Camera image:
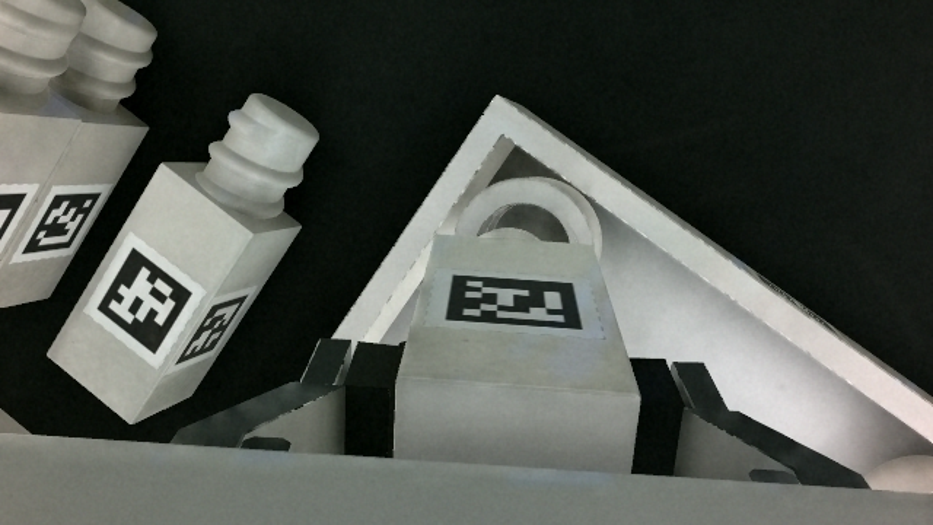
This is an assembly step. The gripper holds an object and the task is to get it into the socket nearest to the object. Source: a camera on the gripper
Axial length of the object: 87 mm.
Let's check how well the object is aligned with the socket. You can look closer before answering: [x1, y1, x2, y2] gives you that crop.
[300, 110, 660, 470]
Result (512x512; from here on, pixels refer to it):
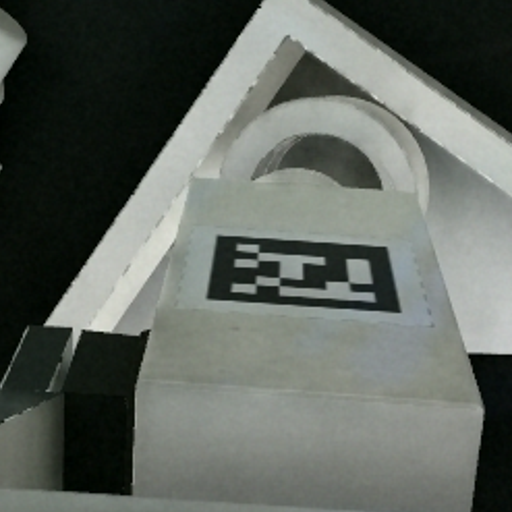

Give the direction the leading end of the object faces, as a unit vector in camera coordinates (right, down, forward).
[0.04, -0.31, 0.95]

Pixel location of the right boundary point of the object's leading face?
(360, 226)

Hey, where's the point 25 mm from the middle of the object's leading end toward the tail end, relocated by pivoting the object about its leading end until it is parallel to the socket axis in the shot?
(262, 249)

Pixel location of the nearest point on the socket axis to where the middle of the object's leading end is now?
(314, 210)

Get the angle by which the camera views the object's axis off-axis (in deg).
19

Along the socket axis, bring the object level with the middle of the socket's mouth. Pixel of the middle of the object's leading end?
(300, 224)

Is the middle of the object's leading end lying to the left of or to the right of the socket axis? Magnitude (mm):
3.0 mm left

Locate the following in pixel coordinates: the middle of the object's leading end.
(295, 228)

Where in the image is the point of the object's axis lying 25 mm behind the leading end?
(295, 287)

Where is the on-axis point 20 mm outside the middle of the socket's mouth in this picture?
(297, 220)

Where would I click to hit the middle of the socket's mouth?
(319, 207)

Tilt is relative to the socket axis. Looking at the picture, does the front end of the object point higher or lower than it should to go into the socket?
higher

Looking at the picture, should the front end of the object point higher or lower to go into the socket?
lower

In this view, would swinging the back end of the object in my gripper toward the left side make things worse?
No

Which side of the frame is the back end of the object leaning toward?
Right

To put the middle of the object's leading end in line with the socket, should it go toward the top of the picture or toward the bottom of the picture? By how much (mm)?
2.9 mm up

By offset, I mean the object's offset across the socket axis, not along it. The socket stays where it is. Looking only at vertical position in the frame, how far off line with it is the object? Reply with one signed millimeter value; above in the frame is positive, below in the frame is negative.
-2.9 mm
